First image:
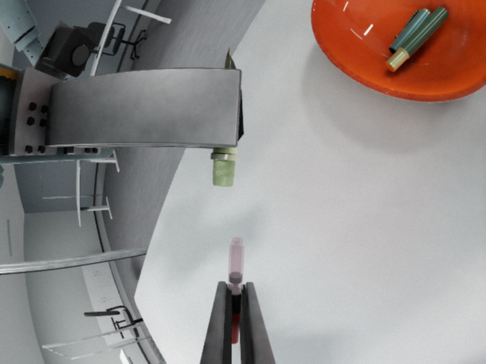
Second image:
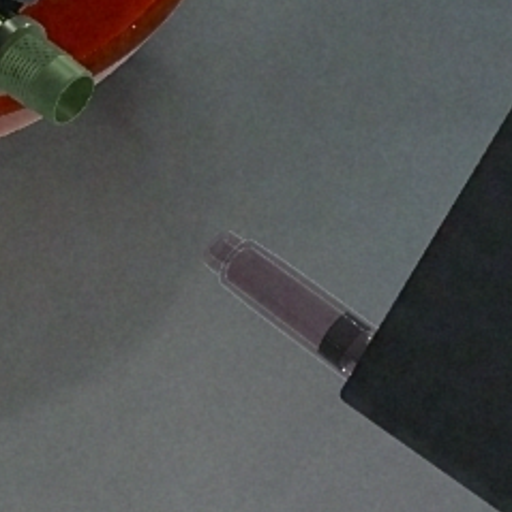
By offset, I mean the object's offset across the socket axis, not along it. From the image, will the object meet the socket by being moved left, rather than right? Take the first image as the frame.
Yes
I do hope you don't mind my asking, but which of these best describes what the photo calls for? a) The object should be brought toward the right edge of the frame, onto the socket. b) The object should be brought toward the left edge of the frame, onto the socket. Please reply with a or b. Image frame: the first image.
b
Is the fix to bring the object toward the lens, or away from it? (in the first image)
Toward the lens, 5.9 mm.
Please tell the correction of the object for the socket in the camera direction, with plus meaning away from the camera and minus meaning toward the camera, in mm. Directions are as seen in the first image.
-5.9 mm
